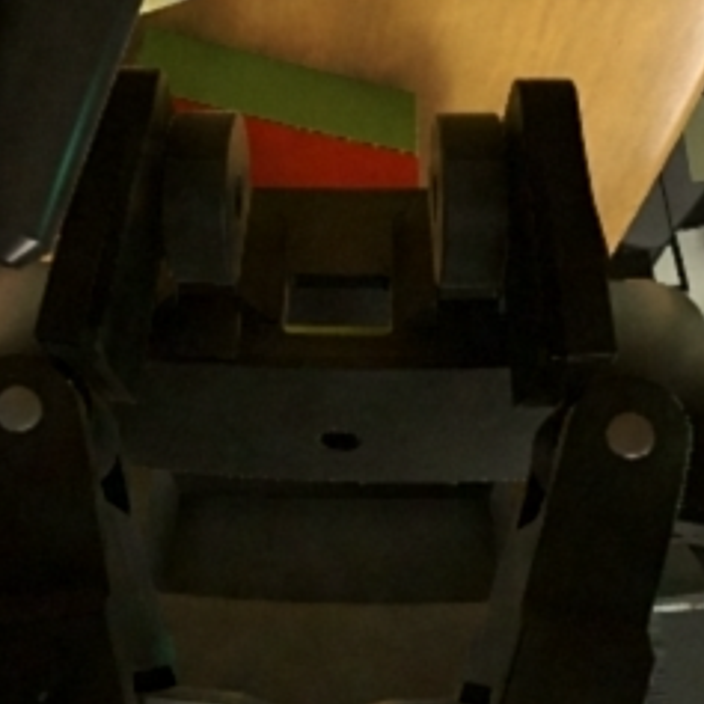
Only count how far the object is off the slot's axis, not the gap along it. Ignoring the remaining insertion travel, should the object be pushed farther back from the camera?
No.
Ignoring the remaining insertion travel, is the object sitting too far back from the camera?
Yes.
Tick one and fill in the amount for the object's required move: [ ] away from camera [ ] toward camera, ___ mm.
Toward camera, 4.6 mm
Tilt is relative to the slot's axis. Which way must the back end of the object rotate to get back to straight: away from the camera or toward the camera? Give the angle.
Toward the camera, 8.8°
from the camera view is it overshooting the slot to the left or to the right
to the right
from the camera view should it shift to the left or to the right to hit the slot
to the left
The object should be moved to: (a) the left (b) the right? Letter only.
a
